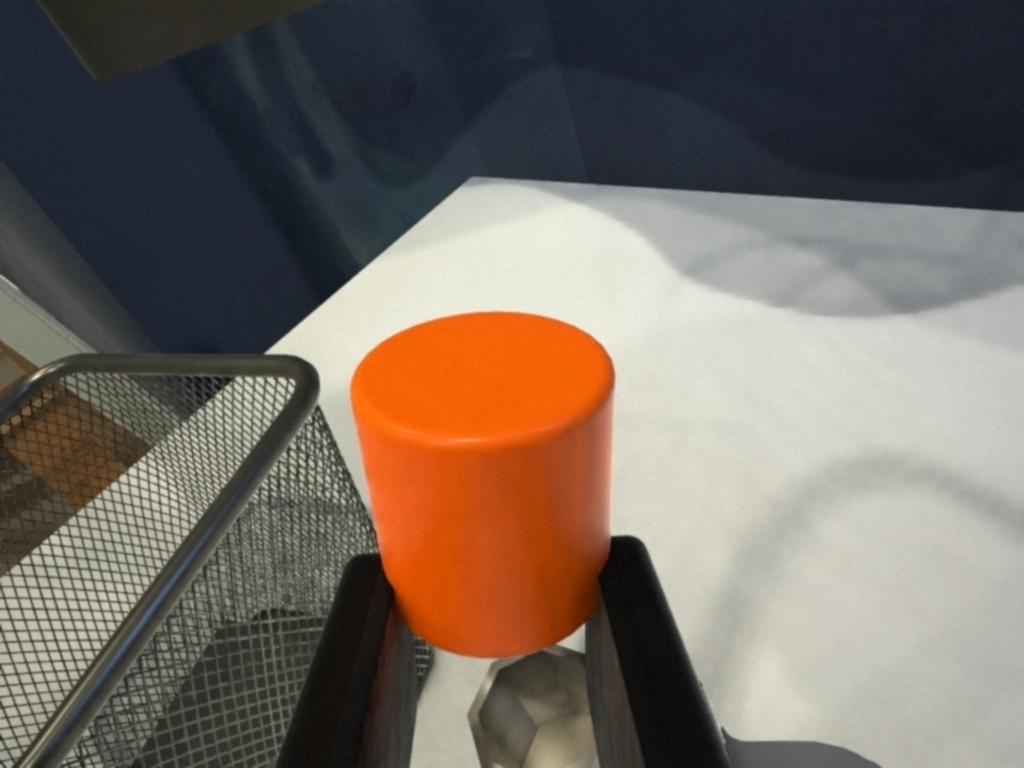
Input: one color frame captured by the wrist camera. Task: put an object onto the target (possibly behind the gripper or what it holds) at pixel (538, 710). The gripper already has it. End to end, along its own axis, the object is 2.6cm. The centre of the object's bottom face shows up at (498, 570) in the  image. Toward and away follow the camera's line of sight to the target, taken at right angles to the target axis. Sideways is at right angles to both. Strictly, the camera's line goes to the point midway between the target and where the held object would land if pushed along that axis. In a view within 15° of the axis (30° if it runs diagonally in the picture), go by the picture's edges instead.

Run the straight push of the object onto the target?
Not yet. Tilt the object's top 18° left and 4° towards the camera, pivoting on its lower end. Shift the object 4.5 mm left and 3.8 mm towards the camera. Then push it straight on.
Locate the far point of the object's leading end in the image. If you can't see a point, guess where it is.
(455, 507)
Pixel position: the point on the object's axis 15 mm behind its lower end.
(489, 462)
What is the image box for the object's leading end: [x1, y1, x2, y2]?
[389, 499, 608, 664]
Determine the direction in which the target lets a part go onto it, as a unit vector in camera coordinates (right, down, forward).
[0.29, 0.71, 0.64]
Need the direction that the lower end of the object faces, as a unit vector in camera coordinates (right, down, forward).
[0.05, 0.86, 0.51]
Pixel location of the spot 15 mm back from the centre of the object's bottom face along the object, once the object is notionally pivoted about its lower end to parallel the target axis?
(451, 488)
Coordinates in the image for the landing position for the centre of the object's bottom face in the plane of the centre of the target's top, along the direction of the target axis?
(552, 666)
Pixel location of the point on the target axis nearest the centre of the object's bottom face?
(478, 619)
